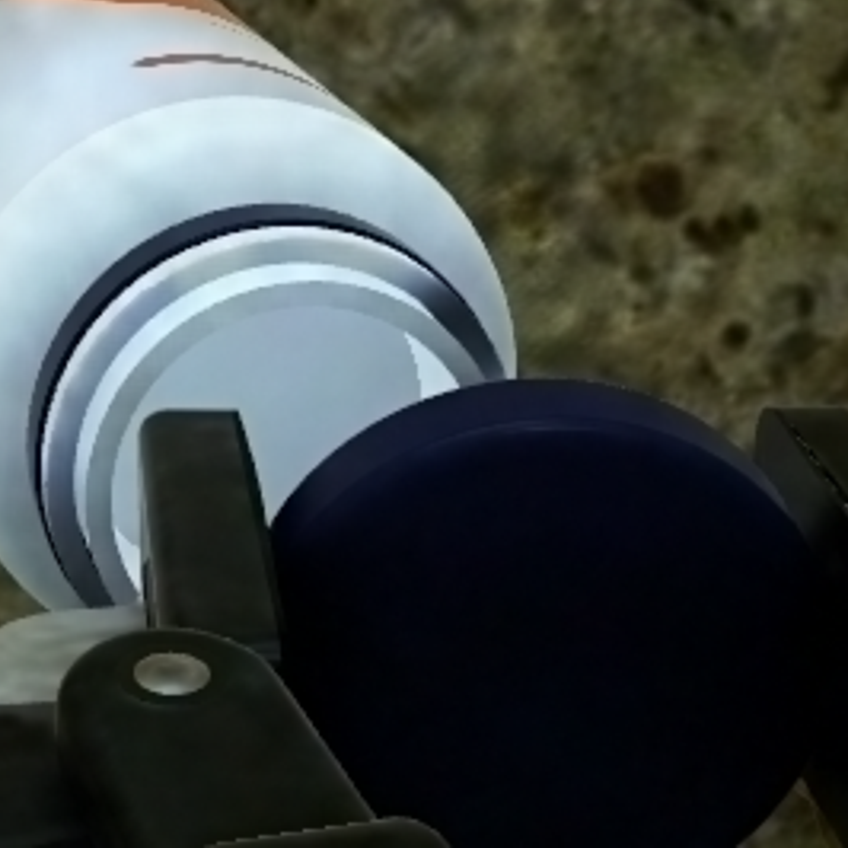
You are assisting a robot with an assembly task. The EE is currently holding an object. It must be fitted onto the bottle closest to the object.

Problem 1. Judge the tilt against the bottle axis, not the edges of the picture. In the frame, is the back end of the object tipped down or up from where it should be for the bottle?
down
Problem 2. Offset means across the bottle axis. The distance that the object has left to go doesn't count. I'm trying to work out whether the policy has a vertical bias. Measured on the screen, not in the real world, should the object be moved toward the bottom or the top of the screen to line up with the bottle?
Top
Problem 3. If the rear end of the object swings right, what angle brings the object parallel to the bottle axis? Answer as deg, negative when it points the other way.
8
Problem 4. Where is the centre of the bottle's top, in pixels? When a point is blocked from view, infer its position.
(299, 488)
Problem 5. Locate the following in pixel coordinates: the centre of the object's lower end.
(522, 631)
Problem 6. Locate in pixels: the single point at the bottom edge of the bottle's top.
(294, 691)
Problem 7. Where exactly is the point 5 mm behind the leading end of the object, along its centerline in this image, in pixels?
(537, 675)
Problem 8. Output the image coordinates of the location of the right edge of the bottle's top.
(509, 477)
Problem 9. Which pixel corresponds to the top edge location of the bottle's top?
(304, 278)
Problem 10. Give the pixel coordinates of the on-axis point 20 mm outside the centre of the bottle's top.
(372, 599)
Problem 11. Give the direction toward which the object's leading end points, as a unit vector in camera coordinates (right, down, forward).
[0.00, -0.34, 0.94]
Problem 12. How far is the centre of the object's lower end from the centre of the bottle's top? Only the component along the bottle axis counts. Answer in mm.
22.7 mm
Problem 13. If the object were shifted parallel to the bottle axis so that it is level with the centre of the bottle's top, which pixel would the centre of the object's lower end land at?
(421, 503)
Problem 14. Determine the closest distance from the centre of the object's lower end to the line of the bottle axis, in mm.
9.8
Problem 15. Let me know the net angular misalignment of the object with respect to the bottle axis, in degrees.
12
